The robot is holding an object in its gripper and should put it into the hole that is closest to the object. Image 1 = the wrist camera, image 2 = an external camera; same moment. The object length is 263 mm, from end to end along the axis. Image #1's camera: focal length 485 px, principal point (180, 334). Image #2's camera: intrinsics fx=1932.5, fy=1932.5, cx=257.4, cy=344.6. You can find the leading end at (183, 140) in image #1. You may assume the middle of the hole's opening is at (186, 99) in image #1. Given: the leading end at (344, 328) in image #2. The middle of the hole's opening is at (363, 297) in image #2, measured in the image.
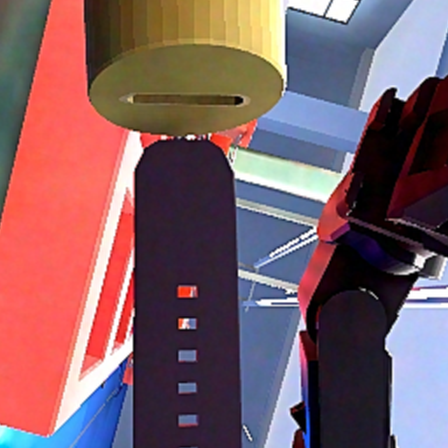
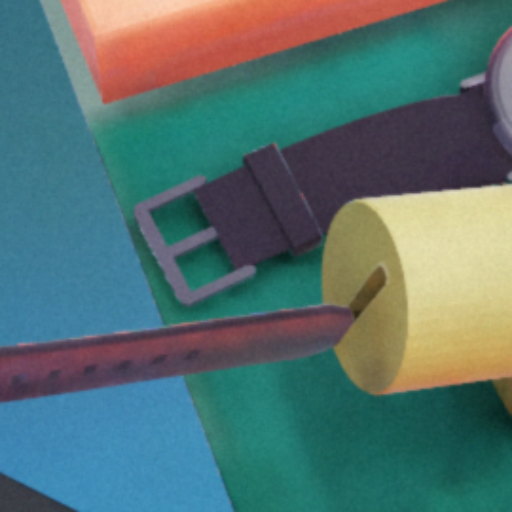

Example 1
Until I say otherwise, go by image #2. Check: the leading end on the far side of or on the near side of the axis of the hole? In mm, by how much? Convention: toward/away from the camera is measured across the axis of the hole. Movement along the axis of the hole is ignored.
2 mm to the near side
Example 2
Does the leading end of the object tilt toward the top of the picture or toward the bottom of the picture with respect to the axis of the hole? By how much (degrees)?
1 degree down
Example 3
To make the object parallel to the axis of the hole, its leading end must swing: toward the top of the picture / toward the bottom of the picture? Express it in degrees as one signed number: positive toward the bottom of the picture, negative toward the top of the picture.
-1
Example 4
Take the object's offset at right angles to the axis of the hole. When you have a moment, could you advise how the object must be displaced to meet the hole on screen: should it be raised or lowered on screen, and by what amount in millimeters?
Raised, 5 mm
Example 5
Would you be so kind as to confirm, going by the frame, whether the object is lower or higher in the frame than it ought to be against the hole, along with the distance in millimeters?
Lower, 5 mm
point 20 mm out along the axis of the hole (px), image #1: (190, 206)
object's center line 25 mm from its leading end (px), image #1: (187, 265)
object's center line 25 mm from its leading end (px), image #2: (217, 340)
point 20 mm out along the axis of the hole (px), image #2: (264, 309)
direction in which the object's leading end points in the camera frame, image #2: [0.93, -0.09, 0.37]
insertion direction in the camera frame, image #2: [0.92, -0.11, 0.38]
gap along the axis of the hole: 6 mm
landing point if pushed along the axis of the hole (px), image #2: (371, 324)
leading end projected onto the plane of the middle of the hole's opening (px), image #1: (182, 112)
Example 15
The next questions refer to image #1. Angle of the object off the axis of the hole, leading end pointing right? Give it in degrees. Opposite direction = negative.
0
